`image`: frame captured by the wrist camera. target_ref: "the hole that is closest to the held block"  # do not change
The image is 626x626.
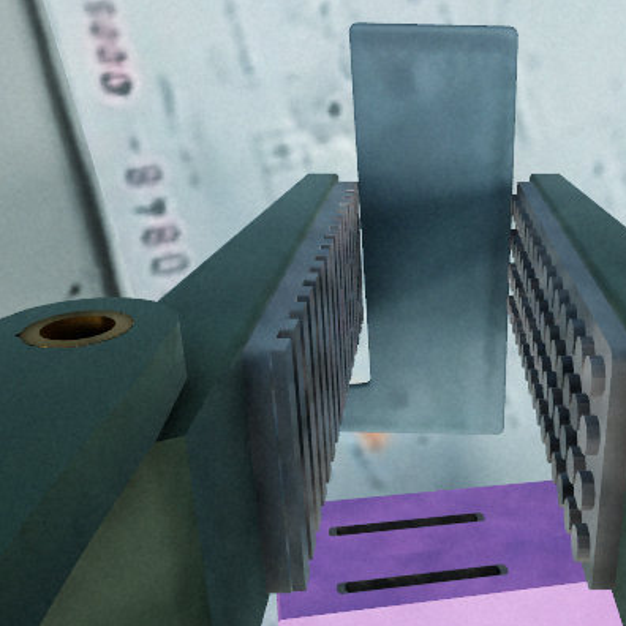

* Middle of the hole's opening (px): [424, 578]
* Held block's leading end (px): [419, 432]
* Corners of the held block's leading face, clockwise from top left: [338, 426], [501, 432], [501, 439], [337, 433]
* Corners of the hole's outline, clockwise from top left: [344, 582], [497, 565], [501, 574], [346, 593]
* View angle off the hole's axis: 51 degrees
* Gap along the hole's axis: 33 mm
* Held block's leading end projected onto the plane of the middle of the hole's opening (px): [415, 583]

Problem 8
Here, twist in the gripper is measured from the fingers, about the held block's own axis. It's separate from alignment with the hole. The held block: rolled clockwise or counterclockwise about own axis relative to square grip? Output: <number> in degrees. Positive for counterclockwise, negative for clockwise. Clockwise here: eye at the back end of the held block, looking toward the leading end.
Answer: -1

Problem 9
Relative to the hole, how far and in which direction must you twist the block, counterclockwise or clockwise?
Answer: Twist it 12° counterclockwise.

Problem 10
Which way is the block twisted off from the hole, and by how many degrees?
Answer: Clockwise, 12°

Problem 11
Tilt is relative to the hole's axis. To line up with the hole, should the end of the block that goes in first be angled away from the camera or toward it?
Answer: toward

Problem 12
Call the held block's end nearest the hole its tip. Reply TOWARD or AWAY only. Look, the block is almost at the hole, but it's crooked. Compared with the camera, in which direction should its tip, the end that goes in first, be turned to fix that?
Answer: TOWARD

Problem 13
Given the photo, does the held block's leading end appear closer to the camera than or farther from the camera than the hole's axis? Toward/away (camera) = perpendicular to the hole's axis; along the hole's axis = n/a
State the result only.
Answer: Closer
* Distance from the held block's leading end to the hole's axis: 2 mm
